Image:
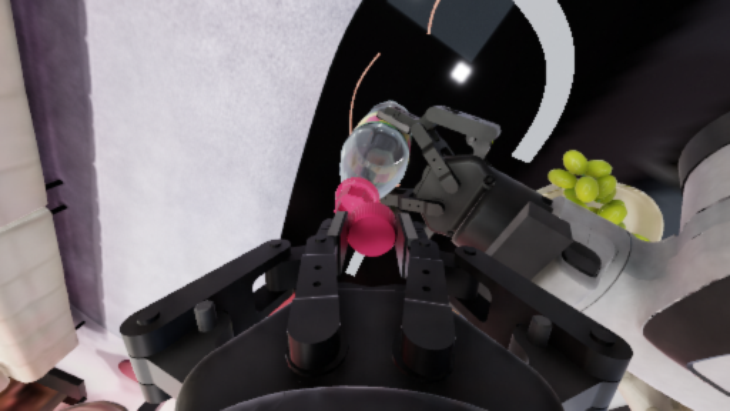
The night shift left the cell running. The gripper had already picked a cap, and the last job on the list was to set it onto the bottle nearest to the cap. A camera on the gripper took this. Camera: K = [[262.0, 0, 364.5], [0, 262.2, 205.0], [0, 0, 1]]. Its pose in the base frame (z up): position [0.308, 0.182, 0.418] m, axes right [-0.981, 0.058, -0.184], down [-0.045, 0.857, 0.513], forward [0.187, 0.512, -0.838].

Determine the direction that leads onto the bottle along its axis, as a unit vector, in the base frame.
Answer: [0.00, 0.00, -1.00]

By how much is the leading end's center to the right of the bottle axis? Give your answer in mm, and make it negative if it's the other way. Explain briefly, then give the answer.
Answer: Leading end at [372, 223], bottle at [352, 210]
Gap along the axis ≈ 6.6 mm
Pushed straight on, it lands at [373, 217]
Its miss has a component of 22.9 px right
Scale that way ≈ 1.53 px/mm
Offset = 22.9 / 1.53 = 15.0 mm
Final answer: +15.0

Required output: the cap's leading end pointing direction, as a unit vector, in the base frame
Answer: [0.15, 0.09, -0.98]

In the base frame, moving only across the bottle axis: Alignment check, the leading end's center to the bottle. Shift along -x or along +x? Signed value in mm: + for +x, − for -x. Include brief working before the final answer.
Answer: Move right ≈ -15.0 mm, along [-0.94, 0.34, 0.00]
Move to the far side ≈ 0.4 mm, along [0.34, 0.94, 0.00]
x: -15.0 × -0.94 + 0.4 × 0.34 = 14.2 mm
Final answer: +14.2

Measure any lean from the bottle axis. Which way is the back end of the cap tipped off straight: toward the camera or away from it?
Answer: The back end is tipped toward the camera.

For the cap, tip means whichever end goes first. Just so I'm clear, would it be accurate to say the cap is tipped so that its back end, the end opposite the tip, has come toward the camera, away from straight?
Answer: Yes
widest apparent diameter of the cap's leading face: 48 px
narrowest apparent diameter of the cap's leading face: 42 px
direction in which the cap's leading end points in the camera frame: [0.04, -0.43, 0.90]
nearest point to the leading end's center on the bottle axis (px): [349, 216]
